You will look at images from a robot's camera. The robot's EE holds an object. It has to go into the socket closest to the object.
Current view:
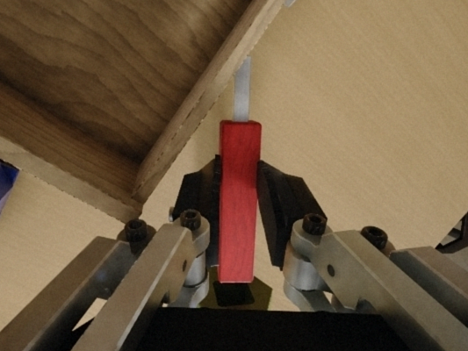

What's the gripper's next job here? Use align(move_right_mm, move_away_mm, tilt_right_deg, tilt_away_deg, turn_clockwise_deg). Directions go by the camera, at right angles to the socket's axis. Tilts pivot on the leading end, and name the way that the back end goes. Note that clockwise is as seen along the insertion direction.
align(-0.1, 0.1, 1, -1, -6)
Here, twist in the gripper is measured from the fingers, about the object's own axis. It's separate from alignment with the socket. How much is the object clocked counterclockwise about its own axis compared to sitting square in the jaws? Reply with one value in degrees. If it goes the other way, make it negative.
+5
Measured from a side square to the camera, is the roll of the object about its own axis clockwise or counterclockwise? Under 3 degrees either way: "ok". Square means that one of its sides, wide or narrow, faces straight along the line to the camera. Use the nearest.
counterclockwise
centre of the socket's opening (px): [232, 291]
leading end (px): [233, 273]
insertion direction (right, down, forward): [-0.02, 0.97, 0.26]
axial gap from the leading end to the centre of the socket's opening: 0.0121 m
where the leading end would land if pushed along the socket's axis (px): [233, 291]
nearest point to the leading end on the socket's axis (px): [233, 273]
